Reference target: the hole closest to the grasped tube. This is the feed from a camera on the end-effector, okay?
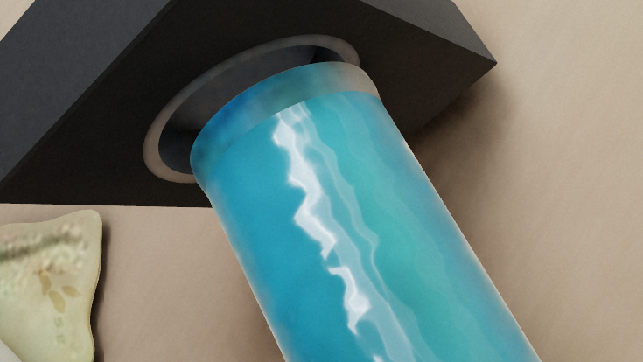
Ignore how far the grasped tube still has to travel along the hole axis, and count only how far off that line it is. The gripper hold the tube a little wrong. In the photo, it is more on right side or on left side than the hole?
Right side
